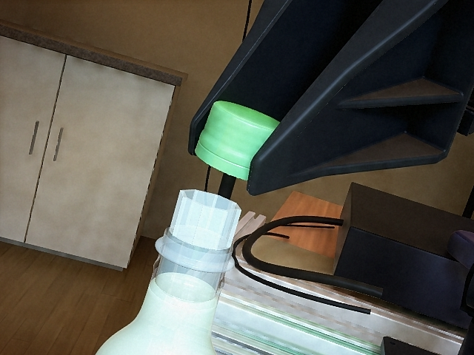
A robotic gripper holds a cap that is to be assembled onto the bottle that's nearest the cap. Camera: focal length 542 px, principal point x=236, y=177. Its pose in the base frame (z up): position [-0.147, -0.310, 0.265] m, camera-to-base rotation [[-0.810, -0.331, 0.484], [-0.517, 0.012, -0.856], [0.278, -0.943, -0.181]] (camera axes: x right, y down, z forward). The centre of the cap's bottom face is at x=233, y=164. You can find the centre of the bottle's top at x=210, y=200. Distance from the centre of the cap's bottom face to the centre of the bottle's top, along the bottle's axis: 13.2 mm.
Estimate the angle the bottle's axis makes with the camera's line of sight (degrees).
76.5
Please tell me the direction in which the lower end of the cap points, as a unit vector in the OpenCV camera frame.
[-0.35, 0.89, 0.28]
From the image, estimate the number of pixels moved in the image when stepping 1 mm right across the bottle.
3.1
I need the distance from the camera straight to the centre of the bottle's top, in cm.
17.3 cm
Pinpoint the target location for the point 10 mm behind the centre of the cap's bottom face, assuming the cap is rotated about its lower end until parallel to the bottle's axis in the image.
x=242, y=134
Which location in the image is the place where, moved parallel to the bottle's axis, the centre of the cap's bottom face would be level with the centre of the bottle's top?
x=222, y=204
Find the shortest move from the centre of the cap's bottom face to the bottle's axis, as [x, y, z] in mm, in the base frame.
[3.9, 1.0, 0.0]
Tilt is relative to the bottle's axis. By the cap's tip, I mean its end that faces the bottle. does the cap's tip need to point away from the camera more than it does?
no
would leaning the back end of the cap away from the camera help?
yes
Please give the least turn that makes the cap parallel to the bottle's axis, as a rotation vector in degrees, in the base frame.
[2, 7, 0]
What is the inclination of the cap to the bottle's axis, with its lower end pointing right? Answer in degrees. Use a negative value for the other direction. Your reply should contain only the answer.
-4.9
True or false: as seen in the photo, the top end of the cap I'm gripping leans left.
False
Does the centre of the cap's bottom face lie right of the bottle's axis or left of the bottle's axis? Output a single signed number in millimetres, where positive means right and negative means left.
3.9
